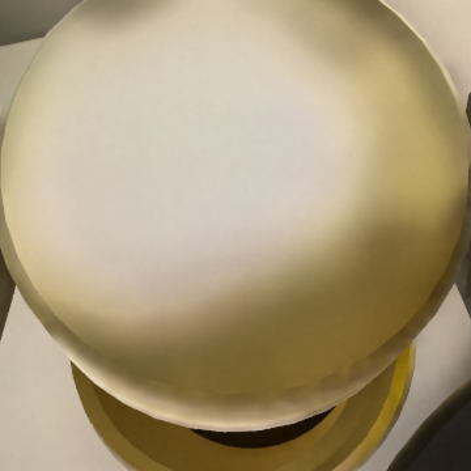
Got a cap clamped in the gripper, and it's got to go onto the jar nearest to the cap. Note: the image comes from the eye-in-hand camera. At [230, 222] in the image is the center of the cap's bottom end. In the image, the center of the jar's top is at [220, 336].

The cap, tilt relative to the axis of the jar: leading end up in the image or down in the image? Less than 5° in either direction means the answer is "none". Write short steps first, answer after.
Leading end at [230, 222]
10 mm back along its center line: [232, 181]
If it were straight, that would be at [212, 204]
The difference has a component of 23.0 px up in the image
At about 14.78 px/mm, that's 23.0 / 14.78 = 1.6 mm
Its tail end leans asin(1.6 / 10) = 9° that way, so its leading end points down in the image
=> Down
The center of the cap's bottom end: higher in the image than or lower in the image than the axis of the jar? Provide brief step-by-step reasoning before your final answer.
Leading end at [230, 222], jar at [220, 336]
Gap along the axis ≈ 7.1 mm
Pushed straight on, it lands at [240, 233]
Its miss has a component of 103.1 px up in the image
Scale that way ≈ 11.89 px/mm
Offset = 103.1 / 11.89 = 8.7 mm
=> Higher
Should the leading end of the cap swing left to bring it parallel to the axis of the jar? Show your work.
Leading end at [230, 222]
10 mm back along its center line: [232, 181]
If it were straight, that would be at [212, 204]
The difference has a component of 19.5 px right
At about 14.84 px/mm, that's 19.5 / 14.84 = 1.3 mm
Its tail end leans asin(1.3 / 10) = 7° that way, so its leading end points left
=> No
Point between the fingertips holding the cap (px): [229, 189]
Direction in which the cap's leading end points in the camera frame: [0.01, 0.27, 0.96]
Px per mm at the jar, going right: 11.9
